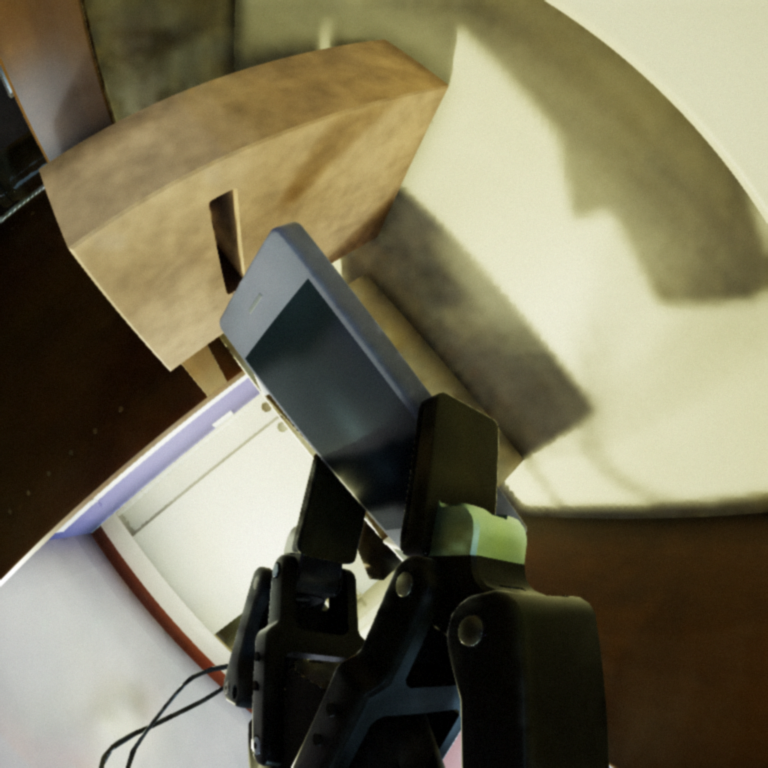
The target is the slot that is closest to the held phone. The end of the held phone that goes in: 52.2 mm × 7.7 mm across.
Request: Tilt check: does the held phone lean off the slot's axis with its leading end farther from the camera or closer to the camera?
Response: closer
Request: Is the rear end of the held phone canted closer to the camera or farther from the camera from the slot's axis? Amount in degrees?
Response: farther, 9°
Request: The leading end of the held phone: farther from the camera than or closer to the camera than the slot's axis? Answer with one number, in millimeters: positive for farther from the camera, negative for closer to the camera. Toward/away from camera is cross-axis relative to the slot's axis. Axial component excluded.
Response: -2.3
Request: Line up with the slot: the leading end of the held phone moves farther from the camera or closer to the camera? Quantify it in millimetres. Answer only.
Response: farther, 2.3 mm
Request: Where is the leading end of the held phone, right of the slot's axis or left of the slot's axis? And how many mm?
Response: left, 0.4 mm
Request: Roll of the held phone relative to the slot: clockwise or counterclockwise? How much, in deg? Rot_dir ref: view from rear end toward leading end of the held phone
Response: clockwise, 22°
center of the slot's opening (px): (230, 250)
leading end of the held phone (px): (248, 275)
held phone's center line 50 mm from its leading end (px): (352, 411)
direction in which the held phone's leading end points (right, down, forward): [-0.60, -0.79, -0.13]
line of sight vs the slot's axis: 59°
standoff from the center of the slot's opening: 12.3 mm
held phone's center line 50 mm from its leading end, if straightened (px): (355, 410)
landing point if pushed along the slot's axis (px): (227, 247)
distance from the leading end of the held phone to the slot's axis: 2.4 mm
